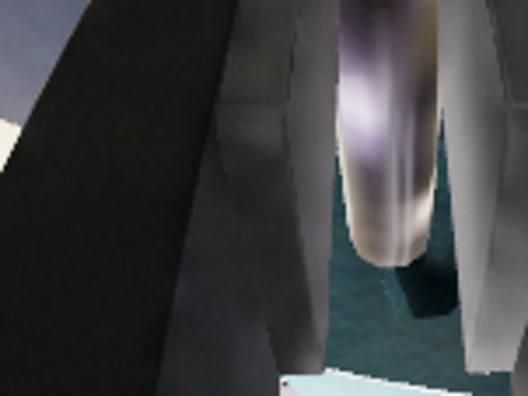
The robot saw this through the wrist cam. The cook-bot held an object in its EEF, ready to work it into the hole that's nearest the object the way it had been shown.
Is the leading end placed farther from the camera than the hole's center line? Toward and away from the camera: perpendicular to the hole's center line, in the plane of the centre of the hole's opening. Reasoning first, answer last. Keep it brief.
Leading end at (390, 234), hole at (428, 277)
Gap along the axis ≈ 11.3 mm
Pushed straight in, it lands at (403, 268)
Its miss has a component of 16.8 px farther from the camera
Scale that way ≈ 5.97 px/mm
Offset = 16.8 / 5.97 = 2.8 mm
Answer: Yes
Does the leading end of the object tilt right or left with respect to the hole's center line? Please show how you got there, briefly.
Leading end at (390, 234)
30 mm back along its center line: (387, 96)
If it were straight, that would be at (341, 103)
The difference has a component of 45.7 px right
At about 9.54 px/mm, that's 45.7 / 9.54 = 4.8 mm
Its tail end leans asin(4.8 / 30) = 9° that way, so its leading end points left
Answer: Left
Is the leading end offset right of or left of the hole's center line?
Left
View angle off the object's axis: 29 degrees
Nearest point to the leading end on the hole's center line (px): (417, 244)
